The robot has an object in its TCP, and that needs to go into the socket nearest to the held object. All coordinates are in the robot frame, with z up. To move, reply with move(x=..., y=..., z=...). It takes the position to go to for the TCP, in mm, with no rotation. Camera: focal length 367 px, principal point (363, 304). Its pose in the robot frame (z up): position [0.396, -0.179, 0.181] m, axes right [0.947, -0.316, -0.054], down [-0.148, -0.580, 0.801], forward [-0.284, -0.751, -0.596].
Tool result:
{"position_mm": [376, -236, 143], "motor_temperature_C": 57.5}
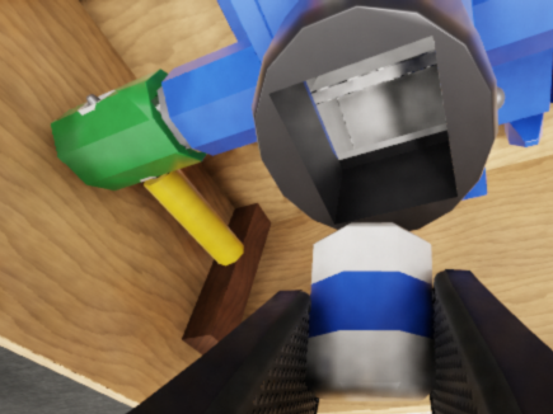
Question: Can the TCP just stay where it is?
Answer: move(x=376, y=-236, z=143)
